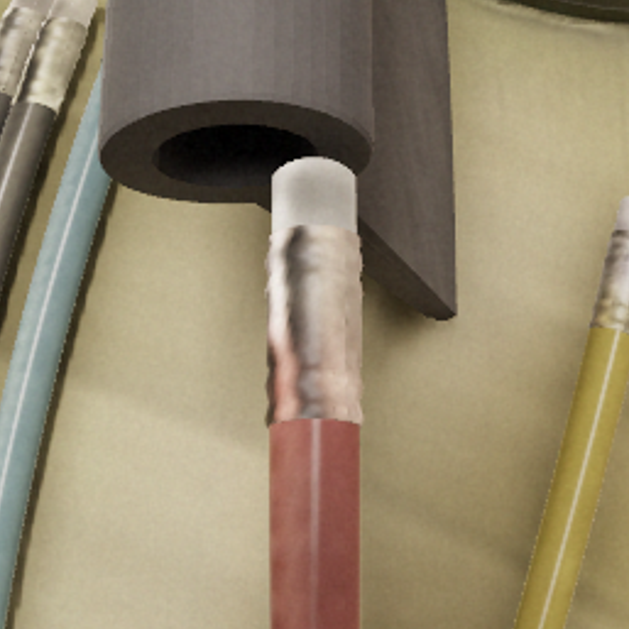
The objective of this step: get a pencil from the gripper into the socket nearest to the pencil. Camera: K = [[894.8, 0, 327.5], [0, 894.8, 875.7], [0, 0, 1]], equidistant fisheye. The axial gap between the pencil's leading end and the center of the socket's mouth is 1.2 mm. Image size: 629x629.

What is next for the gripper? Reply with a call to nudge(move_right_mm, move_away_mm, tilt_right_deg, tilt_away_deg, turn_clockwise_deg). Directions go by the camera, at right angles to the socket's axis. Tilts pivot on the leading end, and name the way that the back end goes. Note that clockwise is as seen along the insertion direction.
nudge(-6.3, -0.2, 0, 3, 0)
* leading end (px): [313, 170]
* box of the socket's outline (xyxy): [152, 124, 318, 187]
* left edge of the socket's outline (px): [152, 162]
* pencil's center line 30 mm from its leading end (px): [314, 515]
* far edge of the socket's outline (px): [238, 187]
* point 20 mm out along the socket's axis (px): [234, 380]
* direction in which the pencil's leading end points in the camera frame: [0.00, -0.95, -0.30]
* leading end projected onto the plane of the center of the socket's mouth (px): [313, 158]
